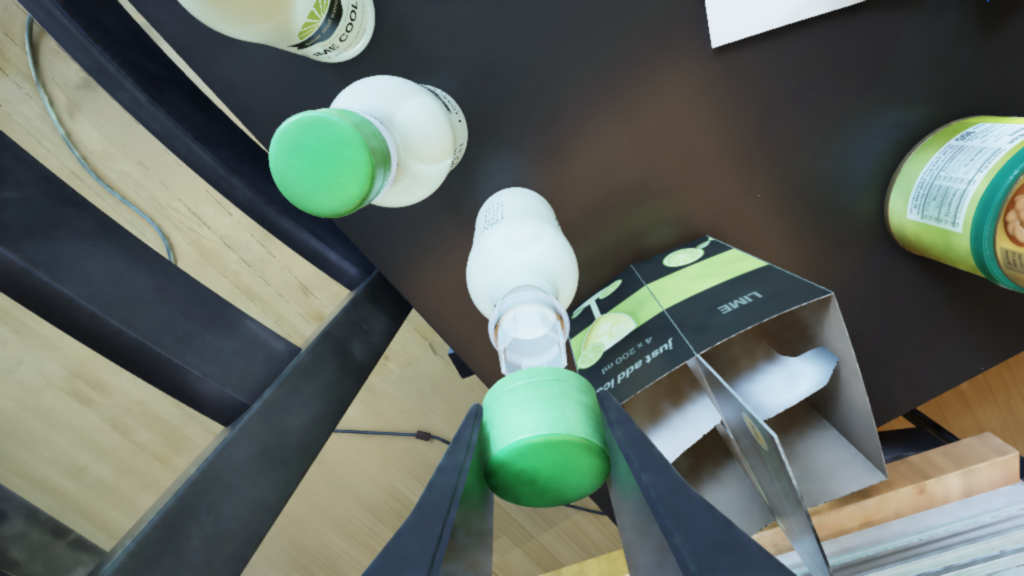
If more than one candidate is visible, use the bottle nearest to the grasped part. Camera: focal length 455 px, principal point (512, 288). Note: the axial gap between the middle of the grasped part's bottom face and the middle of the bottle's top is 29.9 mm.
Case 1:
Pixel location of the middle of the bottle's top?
(532, 356)

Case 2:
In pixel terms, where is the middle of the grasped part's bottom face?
(539, 407)

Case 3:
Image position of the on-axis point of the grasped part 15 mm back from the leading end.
(547, 467)

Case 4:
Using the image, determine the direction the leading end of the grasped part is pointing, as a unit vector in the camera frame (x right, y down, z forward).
[-0.05, -0.57, 0.82]

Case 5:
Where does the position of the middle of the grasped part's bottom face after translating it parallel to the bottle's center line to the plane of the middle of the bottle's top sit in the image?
(531, 342)

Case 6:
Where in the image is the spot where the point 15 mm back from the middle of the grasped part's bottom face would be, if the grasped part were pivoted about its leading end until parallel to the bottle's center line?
(546, 455)

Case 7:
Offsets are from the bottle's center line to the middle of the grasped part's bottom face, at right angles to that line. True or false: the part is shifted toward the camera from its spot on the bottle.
True

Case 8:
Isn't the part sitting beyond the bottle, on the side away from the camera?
No

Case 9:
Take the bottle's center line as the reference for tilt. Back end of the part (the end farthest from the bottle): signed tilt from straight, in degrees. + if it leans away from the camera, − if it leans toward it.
13.6°

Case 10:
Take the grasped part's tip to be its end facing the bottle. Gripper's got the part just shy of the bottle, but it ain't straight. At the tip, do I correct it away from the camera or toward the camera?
Away

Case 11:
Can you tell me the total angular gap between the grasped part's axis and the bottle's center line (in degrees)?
13.6°
